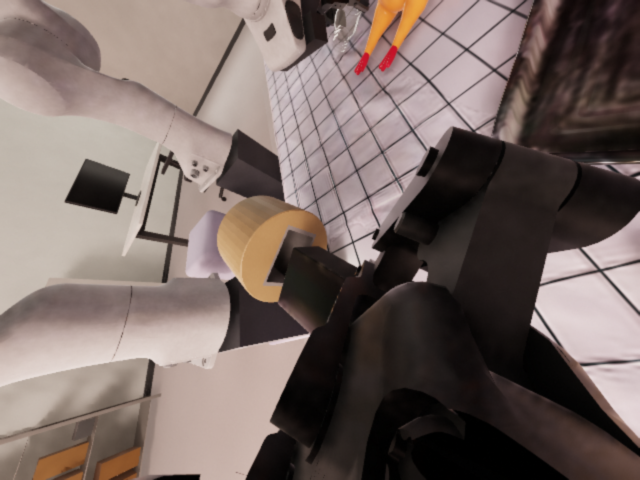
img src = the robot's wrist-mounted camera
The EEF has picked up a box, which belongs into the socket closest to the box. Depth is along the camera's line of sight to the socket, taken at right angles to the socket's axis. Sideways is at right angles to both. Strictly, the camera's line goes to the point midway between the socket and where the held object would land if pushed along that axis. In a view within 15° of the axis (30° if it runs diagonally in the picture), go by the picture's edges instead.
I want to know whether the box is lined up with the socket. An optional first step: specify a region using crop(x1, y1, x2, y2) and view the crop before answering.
crop(220, 190, 350, 320)
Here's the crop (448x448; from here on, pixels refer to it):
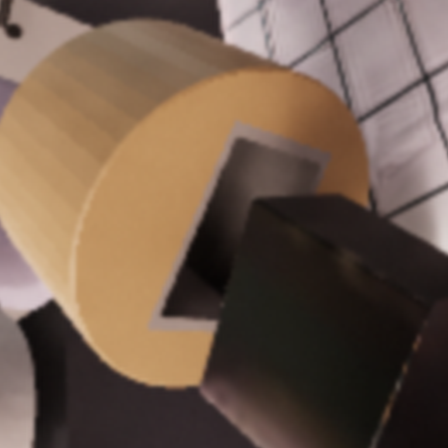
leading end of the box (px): (270, 287)
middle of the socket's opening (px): (245, 236)
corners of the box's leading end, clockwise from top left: (249, 193), (339, 191), (287, 363), (195, 390)
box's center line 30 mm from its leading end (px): (364, 353)
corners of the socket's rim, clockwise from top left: (237, 134), (322, 164), (251, 323), (158, 316)
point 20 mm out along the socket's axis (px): (290, 270)
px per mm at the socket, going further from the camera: 2.8
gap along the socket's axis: 21.2 mm
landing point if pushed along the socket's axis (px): (223, 249)
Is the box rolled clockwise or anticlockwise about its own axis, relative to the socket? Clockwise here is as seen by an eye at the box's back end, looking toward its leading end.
anticlockwise
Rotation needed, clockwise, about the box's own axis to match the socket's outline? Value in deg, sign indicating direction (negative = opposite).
11
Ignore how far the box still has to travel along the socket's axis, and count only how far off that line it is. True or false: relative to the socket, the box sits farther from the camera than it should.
False
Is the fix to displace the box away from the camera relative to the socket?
Yes
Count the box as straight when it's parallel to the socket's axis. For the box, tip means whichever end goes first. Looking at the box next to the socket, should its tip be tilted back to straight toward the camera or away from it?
Its tip should be tilted back away from the camera.
